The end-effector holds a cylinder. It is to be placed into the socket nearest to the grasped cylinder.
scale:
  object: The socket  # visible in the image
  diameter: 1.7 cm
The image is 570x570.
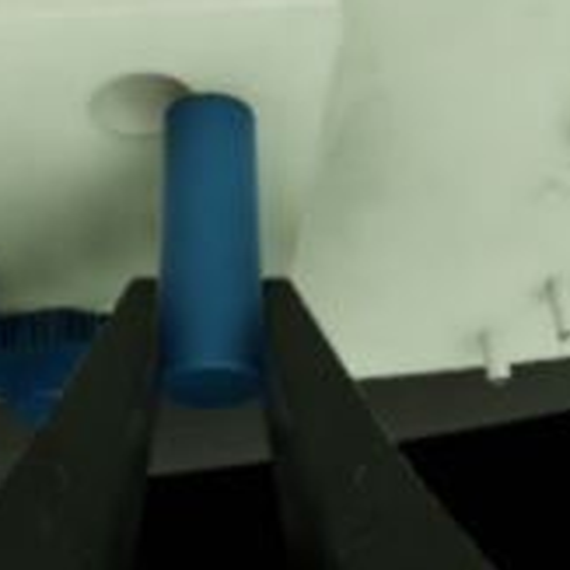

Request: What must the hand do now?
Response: Tilt the cylinder's back end 4 degrees to the right and 5 degrees further from the camera, pivoting on its leading end. Shift the cylinder 10.9 mm to the left and 4.1 mm nearer to the camera. Then guide it straight in.
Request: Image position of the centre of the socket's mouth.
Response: (144,105)
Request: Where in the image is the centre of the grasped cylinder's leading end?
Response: (209,121)
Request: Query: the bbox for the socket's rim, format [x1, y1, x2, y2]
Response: [93, 73, 195, 134]
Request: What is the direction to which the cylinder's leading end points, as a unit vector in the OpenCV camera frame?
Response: [-0.03, -0.81, 0.59]
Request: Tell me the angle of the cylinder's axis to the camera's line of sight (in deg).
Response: 50 degrees
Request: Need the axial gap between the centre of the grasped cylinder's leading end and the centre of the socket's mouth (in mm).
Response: 1.3 mm
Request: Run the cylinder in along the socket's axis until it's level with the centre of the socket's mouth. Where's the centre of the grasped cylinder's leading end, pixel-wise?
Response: (208,115)
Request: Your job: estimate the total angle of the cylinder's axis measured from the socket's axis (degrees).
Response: 6 degrees
